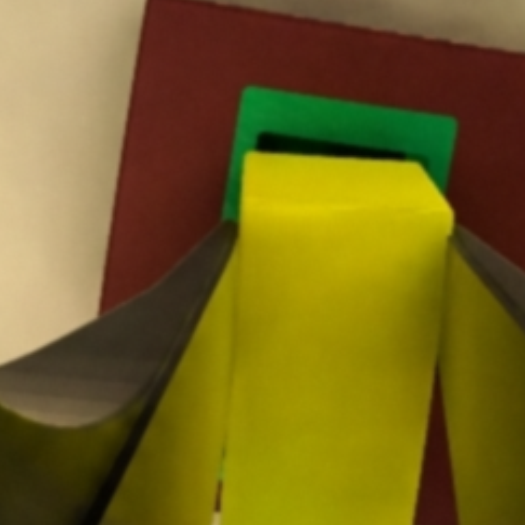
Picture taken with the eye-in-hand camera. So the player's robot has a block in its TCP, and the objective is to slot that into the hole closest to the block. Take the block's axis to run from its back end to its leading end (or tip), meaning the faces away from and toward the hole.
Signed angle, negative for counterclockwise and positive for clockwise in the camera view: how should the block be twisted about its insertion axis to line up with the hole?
5.4°
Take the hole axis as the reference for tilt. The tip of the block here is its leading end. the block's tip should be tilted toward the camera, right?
no
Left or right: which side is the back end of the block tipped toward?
Left
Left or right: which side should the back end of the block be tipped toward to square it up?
Right
